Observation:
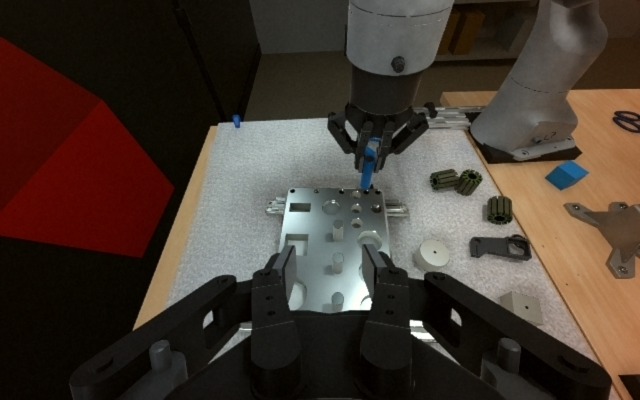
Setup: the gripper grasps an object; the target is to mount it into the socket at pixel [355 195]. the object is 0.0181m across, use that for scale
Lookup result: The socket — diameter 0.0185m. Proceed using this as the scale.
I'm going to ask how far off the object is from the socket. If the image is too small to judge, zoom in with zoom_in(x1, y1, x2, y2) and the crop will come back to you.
zoom_in(300, 140, 400, 240)
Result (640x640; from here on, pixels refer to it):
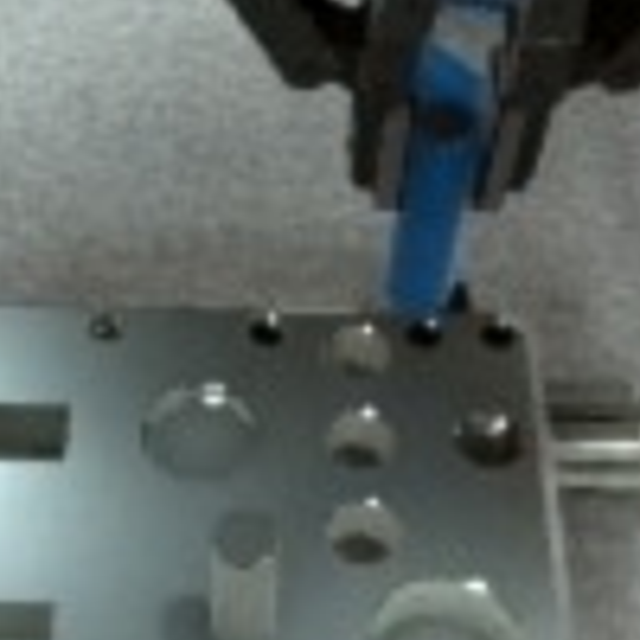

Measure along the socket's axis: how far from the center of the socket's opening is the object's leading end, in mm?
Hard to tell at this size: probably 8 to 54 mm. A closer look would settle it.
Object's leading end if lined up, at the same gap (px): (364, 296)
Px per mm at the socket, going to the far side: 2.8
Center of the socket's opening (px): (356, 353)

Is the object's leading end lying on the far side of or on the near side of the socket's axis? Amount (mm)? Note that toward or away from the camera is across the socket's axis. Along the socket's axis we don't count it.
Hard to tell from this view: probably between 2 mm to the far side and 12 mm to the far side. A closer look or another angle would help.
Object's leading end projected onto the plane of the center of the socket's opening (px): (405, 347)
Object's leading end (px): (415, 290)
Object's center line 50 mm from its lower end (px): (438, 160)
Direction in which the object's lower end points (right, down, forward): [0.04, 0.60, 0.80]

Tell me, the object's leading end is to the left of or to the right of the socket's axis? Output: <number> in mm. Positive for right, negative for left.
13

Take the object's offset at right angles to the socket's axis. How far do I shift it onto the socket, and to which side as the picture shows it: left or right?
13 mm to the left
